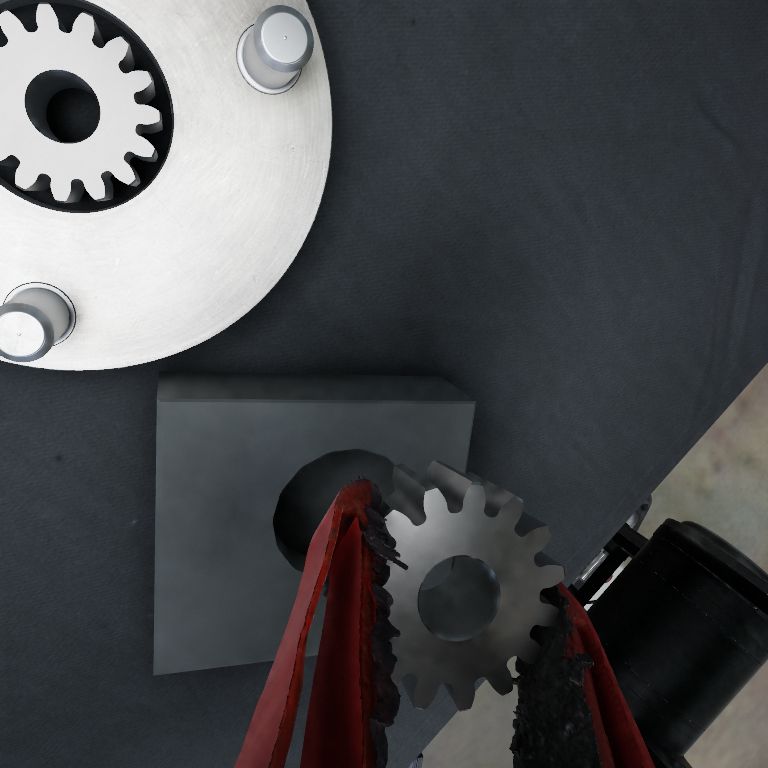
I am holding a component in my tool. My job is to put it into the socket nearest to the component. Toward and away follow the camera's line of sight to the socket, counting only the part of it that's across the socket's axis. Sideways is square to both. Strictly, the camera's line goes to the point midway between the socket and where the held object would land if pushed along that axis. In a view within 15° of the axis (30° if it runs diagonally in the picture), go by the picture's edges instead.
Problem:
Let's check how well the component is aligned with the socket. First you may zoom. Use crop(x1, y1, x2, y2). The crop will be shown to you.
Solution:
crop(110, 160, 560, 610)
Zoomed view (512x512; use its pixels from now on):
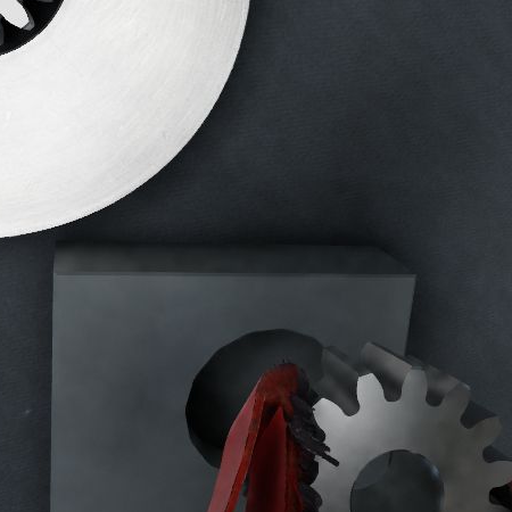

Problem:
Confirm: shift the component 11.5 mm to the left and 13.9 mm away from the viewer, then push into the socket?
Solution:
No. Tilt the component's back end 15.2° away from the viewer, pivoting on its leading end. Then make that move, and push it straight in.
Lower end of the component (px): (355, 450)
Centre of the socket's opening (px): (267, 405)
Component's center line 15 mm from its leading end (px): (378, 476)
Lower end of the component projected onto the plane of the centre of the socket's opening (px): (281, 343)
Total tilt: 15.3°
